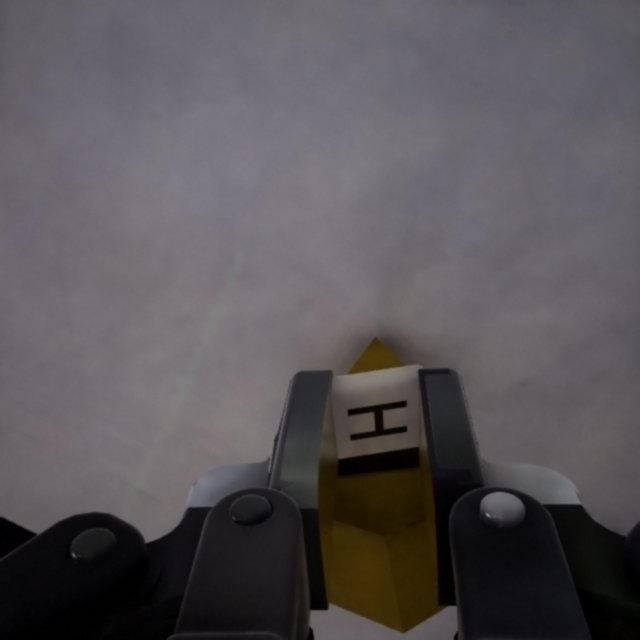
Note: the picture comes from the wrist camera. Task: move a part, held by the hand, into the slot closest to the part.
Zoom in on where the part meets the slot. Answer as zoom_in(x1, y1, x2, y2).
zoom_in(290, 320, 490, 520)
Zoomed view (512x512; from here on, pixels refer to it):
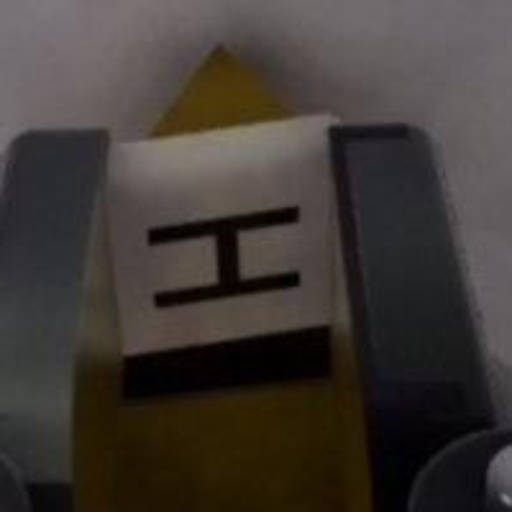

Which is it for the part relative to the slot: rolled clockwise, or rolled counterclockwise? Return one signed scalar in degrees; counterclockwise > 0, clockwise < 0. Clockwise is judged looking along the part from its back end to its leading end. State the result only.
8.0

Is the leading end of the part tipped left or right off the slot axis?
left

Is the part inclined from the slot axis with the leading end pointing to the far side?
yes

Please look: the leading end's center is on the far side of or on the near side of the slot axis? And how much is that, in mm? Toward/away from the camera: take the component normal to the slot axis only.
near side, 0.4 mm

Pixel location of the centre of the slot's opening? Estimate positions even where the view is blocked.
[233, 358]

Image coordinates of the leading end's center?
[228, 321]

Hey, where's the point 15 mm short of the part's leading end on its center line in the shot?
[220, 186]

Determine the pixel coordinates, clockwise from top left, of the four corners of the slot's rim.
[104, 345], [362, 314], [371, 371], [101, 402]

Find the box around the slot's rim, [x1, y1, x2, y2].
[101, 314, 371, 402]

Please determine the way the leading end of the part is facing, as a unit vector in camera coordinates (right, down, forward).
[0.09, 0.77, 0.64]

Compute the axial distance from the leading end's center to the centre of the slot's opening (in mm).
4.0 mm

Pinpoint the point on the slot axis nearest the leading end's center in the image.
[225, 317]

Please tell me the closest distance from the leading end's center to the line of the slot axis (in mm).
0.5 mm
